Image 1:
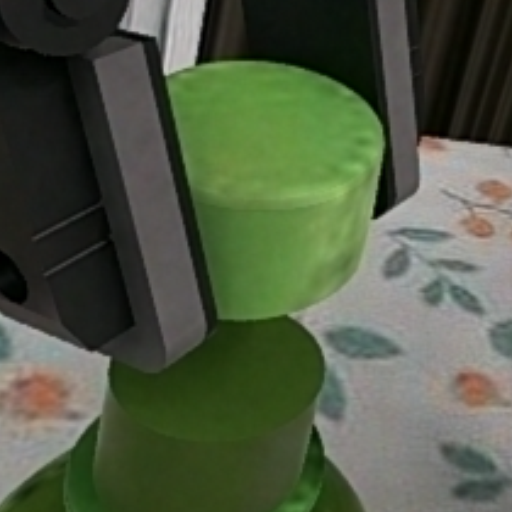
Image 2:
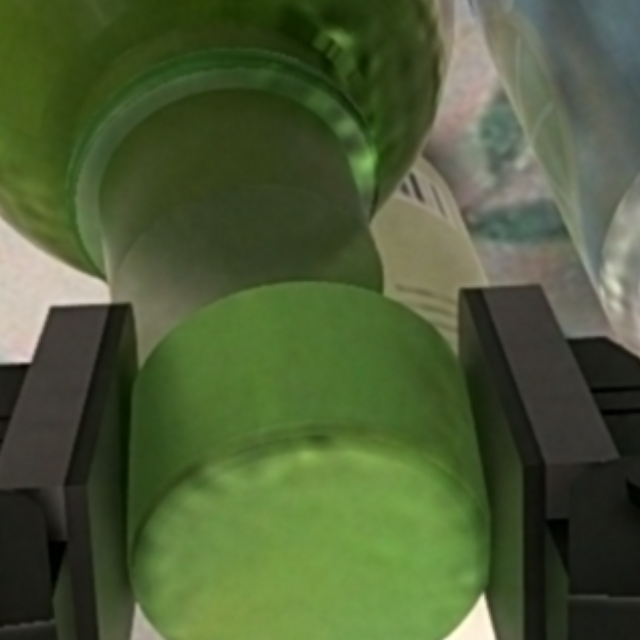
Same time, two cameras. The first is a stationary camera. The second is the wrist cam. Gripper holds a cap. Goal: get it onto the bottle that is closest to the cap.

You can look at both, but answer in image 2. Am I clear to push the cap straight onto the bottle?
Not yet. Swing the cap's rear end 6° right, pivoting on its leading end. Shift the cap 2.0 mm left and 1.6 mm away from the camera. Then push it straight on.
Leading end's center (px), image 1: [246, 236]
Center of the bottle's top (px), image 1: [222, 365]
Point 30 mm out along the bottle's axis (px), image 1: [260, 176]
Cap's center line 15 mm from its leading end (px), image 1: [258, 141]
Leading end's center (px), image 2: [299, 415]
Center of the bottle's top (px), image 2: [249, 298]
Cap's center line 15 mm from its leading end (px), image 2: [311, 544]
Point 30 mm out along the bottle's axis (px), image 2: [299, 523]
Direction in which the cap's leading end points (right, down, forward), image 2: [-0.07, -0.55, 0.83]
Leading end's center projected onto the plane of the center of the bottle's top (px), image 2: [267, 281]
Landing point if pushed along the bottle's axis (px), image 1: [222, 351]
